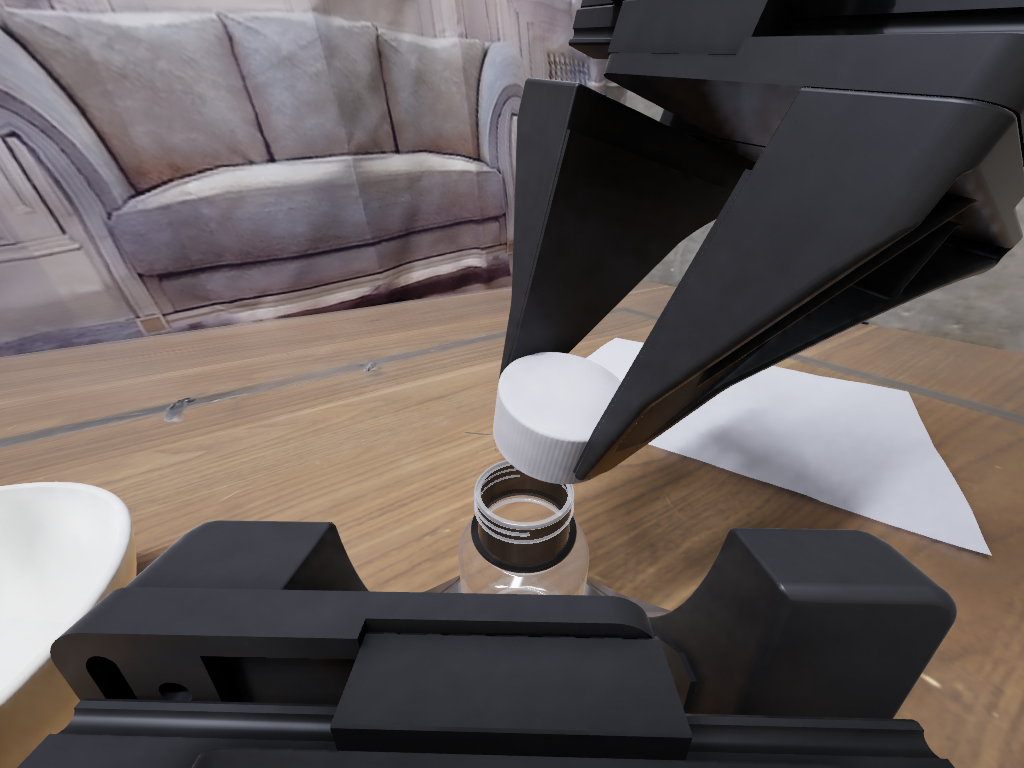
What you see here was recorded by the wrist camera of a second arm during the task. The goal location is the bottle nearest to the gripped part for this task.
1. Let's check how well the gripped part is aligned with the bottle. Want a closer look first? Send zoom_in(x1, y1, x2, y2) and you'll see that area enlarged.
zoom_in(410, 300, 690, 580)
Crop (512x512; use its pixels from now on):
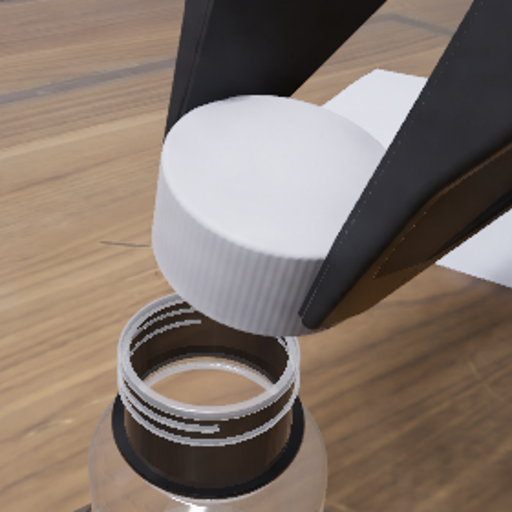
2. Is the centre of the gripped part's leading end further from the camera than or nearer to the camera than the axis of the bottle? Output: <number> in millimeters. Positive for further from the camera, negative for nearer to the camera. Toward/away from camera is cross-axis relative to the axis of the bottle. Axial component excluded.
-0.3
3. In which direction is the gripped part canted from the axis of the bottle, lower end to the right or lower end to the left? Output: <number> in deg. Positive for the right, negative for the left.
-8
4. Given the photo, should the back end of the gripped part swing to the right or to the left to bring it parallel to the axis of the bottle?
left
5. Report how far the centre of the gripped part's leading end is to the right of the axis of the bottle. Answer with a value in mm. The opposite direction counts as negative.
+8.9
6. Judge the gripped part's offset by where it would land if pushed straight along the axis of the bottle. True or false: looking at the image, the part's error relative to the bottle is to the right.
True
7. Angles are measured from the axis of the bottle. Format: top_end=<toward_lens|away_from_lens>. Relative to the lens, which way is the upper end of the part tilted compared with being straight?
top_end=toward_lens
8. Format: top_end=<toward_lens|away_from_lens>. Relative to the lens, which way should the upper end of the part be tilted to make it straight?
top_end=away_from_lens
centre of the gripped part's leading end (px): (262, 250)
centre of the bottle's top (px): (208, 342)
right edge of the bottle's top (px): (301, 346)
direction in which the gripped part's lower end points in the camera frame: [-0.11, 0.77, 0.63]
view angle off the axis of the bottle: 48°
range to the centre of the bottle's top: 12.7 cm
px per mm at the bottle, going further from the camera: 3.8
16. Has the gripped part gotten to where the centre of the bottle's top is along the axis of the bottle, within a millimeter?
no
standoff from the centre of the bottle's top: 20.4 mm
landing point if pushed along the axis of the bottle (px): (258, 346)
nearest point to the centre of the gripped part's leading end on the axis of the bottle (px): (209, 247)
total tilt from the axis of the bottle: 15°
